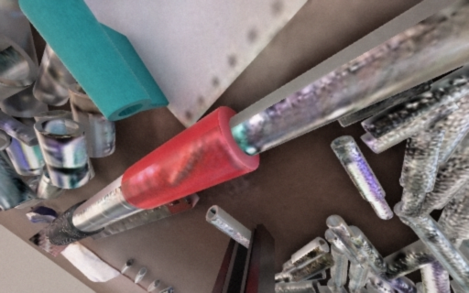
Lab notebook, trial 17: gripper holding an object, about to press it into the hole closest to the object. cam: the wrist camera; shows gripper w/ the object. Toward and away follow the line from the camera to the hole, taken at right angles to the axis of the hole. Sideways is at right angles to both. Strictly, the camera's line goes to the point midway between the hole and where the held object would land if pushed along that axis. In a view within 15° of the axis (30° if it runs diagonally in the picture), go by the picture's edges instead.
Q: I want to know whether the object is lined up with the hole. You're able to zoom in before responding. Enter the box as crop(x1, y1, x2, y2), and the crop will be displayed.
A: crop(30, 23, 300, 293)
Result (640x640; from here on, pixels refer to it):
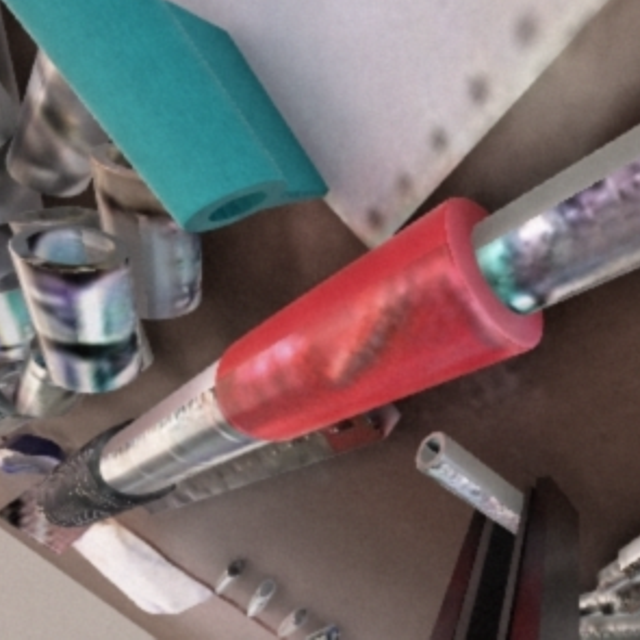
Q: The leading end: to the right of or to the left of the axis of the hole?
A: Right
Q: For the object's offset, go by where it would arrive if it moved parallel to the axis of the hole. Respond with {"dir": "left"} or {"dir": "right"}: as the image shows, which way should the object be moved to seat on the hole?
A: {"dir": "left"}
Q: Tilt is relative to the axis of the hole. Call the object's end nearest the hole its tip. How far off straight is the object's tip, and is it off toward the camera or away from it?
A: 10°, toward the camera
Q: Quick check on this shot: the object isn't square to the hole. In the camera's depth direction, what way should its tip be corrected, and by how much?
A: Away from the camera, 10°
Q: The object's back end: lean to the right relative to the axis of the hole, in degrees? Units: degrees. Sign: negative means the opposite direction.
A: 14
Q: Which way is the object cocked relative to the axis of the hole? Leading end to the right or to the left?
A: Left
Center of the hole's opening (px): [239, 206]
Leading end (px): [430, 450]
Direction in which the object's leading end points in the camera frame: [-0.59, -0.67, -0.46]
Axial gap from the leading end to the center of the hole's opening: 6.0 cm
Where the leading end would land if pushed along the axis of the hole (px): [253, 203]
